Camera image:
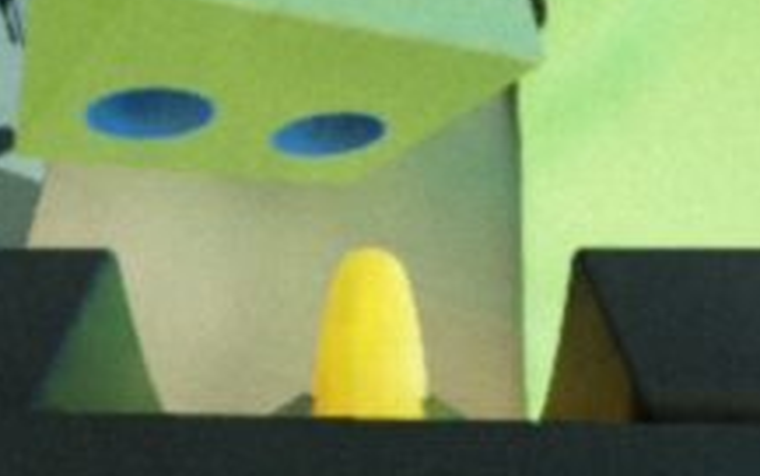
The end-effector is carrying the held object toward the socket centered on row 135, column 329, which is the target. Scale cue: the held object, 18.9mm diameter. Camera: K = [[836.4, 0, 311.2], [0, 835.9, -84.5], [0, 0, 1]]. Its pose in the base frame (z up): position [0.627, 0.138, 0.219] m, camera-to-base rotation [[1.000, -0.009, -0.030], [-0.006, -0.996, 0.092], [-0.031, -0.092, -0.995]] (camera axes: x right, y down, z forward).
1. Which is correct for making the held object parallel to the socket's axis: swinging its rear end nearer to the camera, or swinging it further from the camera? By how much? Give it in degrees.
14° nearer
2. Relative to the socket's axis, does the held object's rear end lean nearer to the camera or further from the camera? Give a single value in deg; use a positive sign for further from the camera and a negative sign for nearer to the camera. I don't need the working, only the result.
14
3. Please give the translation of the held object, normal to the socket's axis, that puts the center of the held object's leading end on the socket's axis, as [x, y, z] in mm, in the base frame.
[-5.2, 5.0, 9.9]
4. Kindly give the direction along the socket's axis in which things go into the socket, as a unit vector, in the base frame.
[-0.12, 0.86, -0.50]
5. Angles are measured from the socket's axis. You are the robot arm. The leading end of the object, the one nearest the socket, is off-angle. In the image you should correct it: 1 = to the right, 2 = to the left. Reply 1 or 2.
2
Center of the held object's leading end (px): (370, 248)
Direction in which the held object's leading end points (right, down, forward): [0.04, -0.93, 0.36]
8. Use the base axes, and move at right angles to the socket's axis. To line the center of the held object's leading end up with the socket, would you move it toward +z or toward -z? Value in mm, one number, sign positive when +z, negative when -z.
10
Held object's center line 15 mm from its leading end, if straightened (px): (383, 342)
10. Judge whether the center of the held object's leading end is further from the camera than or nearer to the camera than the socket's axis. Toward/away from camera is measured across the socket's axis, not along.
Further
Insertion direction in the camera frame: [-0.11, -0.81, 0.58]
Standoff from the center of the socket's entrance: 17 mm
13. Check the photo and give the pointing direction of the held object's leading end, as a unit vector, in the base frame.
[0.03, 0.96, -0.27]
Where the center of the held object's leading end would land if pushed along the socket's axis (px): (357, 153)
